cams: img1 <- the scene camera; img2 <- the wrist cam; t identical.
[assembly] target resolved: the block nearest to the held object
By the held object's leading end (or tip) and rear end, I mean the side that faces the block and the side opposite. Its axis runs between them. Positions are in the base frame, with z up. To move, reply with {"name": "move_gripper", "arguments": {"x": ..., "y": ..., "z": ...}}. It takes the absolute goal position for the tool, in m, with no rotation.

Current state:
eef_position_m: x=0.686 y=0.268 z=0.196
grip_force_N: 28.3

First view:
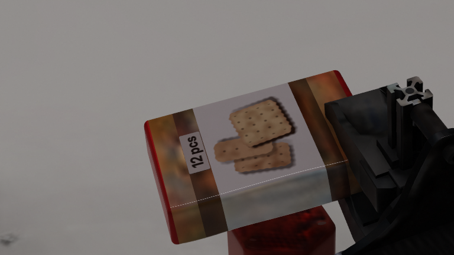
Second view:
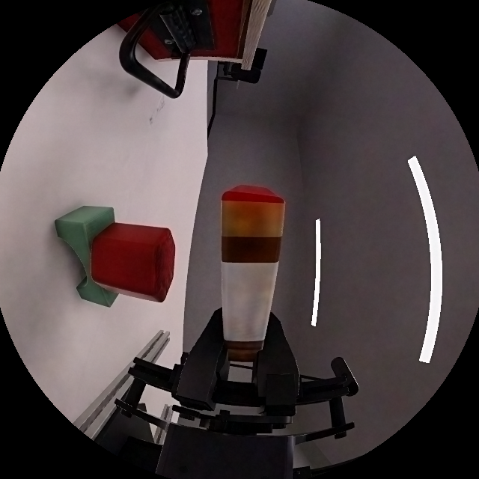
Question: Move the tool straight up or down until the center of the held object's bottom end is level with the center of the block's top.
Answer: {"name": "move_gripper", "arguments": {"x": 0.686, "y": 0.268, "z": 0.161}}
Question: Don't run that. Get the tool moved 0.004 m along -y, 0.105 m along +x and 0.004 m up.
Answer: {"name": "move_gripper", "arguments": {"x": 0.791, "y": 0.264, "z": 0.200}}
